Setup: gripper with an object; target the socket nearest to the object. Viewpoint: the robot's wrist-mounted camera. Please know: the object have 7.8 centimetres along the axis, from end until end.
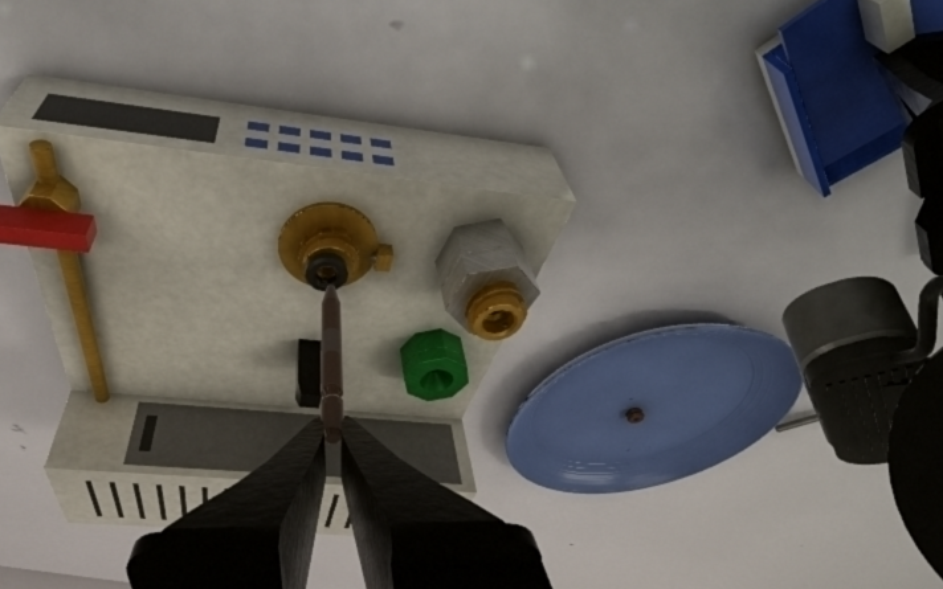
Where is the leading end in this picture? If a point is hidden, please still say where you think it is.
[330, 287]

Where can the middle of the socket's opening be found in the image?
[326, 277]

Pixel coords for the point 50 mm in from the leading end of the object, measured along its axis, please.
[331, 376]

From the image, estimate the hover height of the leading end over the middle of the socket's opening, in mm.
6.5 mm

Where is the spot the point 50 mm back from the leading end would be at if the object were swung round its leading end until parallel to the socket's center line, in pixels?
[333, 379]

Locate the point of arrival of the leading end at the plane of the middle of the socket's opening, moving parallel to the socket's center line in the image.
[330, 277]

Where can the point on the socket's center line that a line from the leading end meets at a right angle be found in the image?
[327, 287]

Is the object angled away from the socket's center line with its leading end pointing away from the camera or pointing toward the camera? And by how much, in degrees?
away, 2°

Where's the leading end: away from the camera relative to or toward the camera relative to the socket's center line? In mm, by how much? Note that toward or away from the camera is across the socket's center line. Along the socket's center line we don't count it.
away, 0.3 mm

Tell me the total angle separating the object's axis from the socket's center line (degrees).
2°
